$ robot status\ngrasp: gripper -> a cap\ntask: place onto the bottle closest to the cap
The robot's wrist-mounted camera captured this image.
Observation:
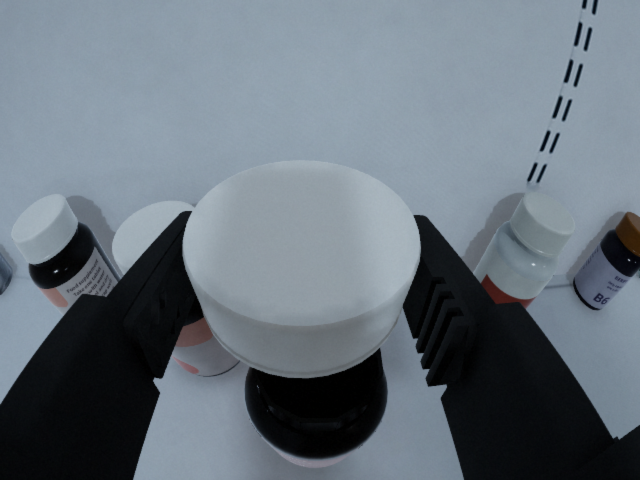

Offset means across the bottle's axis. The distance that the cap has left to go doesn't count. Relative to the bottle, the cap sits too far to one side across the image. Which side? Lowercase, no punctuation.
left
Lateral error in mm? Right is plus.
-4 mm
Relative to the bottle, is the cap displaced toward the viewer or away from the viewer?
Away from the viewer
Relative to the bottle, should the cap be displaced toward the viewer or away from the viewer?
Toward the viewer
